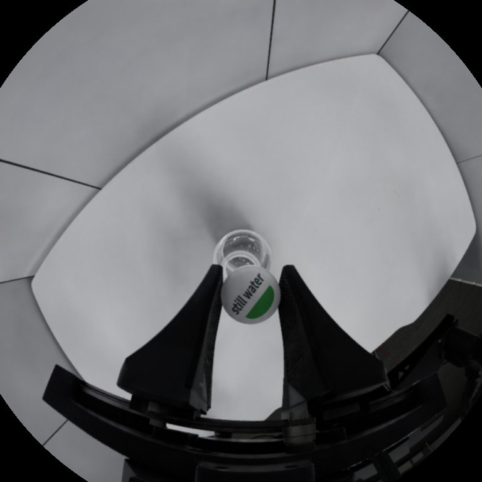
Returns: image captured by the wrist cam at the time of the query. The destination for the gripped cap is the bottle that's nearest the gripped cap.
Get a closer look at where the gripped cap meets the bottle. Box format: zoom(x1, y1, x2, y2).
zoom(200, 240, 310, 350)
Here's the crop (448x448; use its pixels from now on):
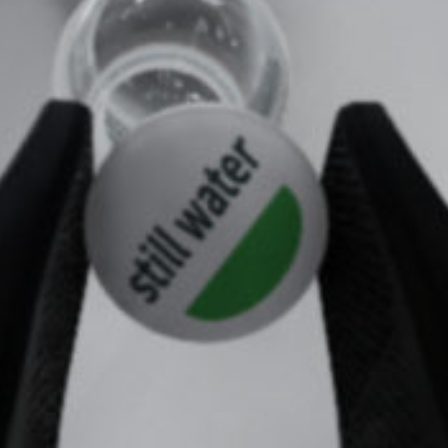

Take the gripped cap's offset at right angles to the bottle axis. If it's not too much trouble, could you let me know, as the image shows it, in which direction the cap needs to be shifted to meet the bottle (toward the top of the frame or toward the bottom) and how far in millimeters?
Toward the top of the frame, 7.8 mm

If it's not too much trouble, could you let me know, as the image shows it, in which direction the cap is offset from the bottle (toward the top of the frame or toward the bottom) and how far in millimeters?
Toward the bottom of the frame, 7.8 mm

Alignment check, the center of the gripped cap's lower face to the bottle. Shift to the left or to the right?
Left

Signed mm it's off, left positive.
-6.3 mm

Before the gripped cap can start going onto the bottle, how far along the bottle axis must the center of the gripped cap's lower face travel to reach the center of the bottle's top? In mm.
Hard to tell from nearly end-on: probably 10 to 23 mm. A side view would settle it.

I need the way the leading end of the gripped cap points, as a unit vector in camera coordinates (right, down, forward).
[0.03, 0.10, 0.99]

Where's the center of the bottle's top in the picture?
(162,139)

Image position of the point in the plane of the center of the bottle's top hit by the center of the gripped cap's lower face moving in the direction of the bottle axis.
(203,187)

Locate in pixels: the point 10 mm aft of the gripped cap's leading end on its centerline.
(206,226)

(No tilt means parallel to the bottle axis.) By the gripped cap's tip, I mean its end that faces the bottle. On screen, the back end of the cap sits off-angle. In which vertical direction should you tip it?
Down

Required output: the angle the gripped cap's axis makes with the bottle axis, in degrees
8°

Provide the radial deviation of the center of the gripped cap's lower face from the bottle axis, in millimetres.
10.0 mm
